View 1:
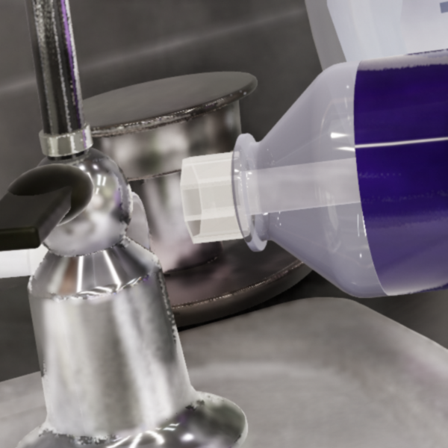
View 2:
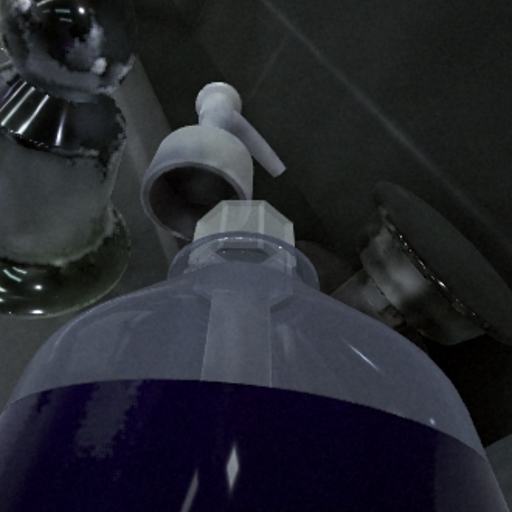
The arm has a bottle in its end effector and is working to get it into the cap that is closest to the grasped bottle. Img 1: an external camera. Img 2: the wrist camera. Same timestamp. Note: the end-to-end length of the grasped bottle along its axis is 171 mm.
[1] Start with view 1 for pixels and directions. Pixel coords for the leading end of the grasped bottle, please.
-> (191, 200)
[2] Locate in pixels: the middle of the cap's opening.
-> (137, 250)
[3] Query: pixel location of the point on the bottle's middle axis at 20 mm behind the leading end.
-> (287, 189)
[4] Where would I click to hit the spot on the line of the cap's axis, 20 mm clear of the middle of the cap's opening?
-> (234, 244)
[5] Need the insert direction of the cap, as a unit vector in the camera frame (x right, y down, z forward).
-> [-0.96, 0.06, 0.27]
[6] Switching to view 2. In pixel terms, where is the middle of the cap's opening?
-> (194, 205)
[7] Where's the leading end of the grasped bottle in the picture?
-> (244, 237)
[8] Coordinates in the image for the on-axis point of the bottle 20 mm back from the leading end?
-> (238, 330)
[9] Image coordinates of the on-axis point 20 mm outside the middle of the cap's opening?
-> (175, 278)
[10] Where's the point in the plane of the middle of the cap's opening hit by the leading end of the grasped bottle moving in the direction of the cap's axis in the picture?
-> (247, 201)
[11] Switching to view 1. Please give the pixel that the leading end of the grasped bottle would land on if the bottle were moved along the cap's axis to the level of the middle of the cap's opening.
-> (142, 203)
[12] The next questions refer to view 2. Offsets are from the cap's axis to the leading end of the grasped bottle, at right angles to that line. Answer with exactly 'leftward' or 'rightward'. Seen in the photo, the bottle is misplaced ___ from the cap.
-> rightward
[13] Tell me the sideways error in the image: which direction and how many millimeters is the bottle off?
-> Right, 10.9 mm
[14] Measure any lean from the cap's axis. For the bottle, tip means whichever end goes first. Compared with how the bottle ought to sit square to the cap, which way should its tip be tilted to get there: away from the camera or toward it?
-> Toward it
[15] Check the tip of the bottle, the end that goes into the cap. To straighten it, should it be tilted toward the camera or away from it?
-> Toward the camera
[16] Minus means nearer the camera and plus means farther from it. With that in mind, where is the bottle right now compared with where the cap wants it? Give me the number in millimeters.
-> -3.5 mm
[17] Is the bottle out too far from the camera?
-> No
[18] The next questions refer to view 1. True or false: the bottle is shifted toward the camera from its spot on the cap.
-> False
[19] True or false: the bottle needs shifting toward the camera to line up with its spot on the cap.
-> True
